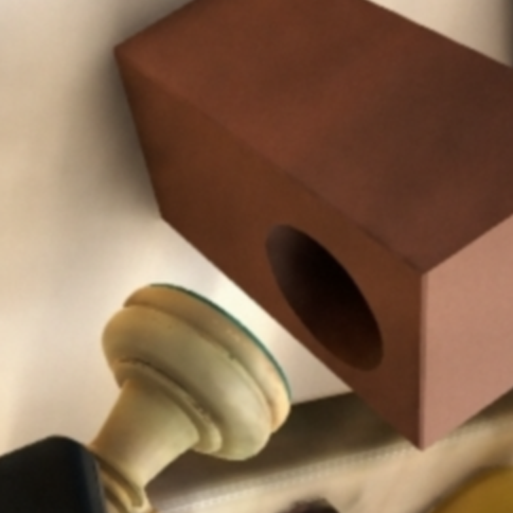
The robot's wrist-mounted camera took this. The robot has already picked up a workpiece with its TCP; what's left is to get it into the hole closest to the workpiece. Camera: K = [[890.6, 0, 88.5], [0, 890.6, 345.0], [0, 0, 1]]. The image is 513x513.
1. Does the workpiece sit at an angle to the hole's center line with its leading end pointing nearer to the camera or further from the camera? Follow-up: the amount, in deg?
9° further

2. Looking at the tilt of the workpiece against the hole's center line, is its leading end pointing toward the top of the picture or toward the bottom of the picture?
Up

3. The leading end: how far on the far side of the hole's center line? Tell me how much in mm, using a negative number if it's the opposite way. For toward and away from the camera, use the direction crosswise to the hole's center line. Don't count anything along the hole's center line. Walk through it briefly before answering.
Leading end at (211, 349), hole at (321, 297)
Gap along the axis ≈ 25.0 mm
Pushed straight in, it lands at (346, 260)
Its miss has a component of 41.7 px nearer to the camera
Scale that way ≈ 2.55 px/mm
Offset = 41.7 / 2.55 = 16.4 mm
Answer: -16.4

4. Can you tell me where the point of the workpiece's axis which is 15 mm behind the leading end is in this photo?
(148, 423)

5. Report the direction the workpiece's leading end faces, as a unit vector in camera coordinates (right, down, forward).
[0.64, -0.70, 0.31]

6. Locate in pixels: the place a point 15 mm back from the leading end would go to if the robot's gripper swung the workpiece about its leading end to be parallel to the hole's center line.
(127, 405)
